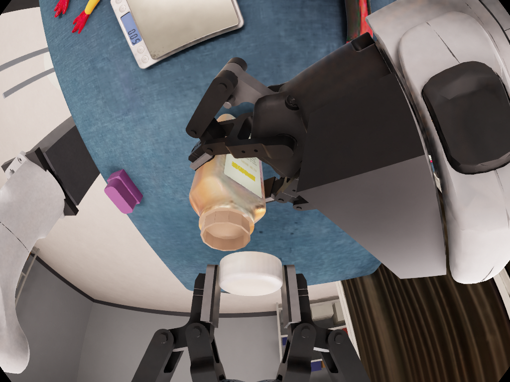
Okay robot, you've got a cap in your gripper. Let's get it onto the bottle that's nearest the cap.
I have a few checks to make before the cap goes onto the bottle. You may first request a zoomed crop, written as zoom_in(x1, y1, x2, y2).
zoom_in(160, 190, 340, 370)
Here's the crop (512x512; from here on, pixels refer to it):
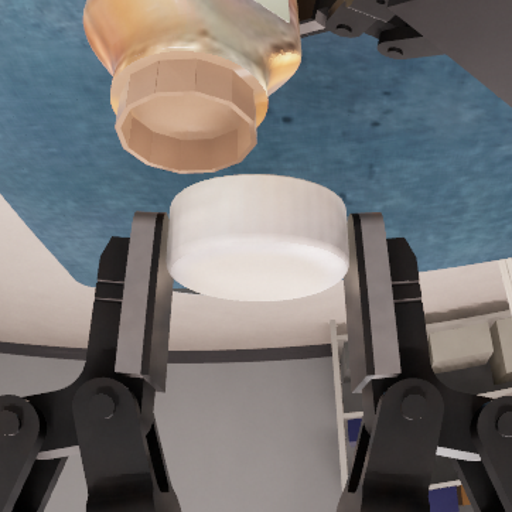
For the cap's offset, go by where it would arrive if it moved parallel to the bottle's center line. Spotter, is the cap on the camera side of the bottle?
No
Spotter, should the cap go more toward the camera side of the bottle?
Yes
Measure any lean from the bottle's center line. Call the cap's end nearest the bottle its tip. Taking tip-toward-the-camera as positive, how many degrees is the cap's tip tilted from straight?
2.4 degrees
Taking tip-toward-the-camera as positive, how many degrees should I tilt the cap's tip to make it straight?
-2.4 degrees
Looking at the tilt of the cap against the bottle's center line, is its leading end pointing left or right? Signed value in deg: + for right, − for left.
0.6
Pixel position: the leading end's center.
(257,214)
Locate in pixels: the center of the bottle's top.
(185,136)
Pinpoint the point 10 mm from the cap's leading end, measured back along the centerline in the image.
(257,254)
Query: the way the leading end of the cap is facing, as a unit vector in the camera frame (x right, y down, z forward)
[-0.01, -0.70, 0.71]
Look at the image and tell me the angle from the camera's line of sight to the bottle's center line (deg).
55.1
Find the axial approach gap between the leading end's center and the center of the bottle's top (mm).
20.1
